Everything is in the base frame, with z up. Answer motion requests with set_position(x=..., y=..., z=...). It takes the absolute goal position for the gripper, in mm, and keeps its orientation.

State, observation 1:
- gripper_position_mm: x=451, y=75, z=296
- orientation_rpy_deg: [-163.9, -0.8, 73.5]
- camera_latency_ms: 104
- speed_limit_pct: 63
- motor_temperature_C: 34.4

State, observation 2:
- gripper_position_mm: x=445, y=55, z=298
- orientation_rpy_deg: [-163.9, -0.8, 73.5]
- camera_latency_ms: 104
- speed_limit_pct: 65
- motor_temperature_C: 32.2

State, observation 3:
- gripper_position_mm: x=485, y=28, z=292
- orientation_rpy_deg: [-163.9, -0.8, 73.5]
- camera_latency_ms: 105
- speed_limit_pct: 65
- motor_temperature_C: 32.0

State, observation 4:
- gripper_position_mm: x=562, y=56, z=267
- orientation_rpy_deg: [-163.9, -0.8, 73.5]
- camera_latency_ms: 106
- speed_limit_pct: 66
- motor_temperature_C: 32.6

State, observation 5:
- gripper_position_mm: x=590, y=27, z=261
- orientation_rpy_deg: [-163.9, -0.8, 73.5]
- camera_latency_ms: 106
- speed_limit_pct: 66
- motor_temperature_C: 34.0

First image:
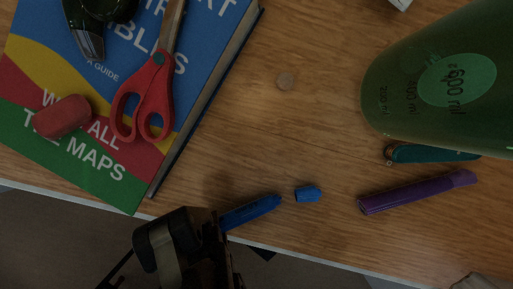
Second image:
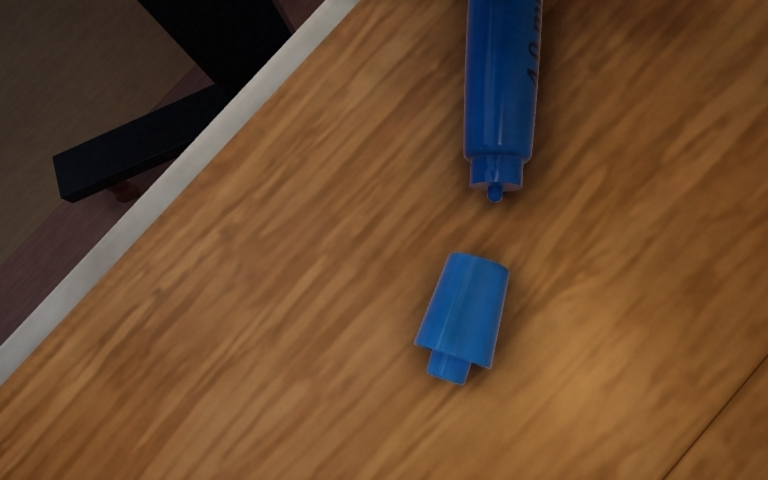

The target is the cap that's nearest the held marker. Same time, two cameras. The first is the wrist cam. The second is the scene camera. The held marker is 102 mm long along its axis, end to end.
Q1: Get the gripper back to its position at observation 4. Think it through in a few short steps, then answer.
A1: Now at x=590, y=27, z=261
Move by x=-28, y=29, z=6
x: 590 - 28 = 562
y: 27 + 29 = 56
z: 261 + 6 = 267
=> set_position(x=562, y=56, z=267)
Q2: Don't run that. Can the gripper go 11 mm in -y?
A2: set_position(x=590, y=16, z=261)
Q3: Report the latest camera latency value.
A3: 106 ms
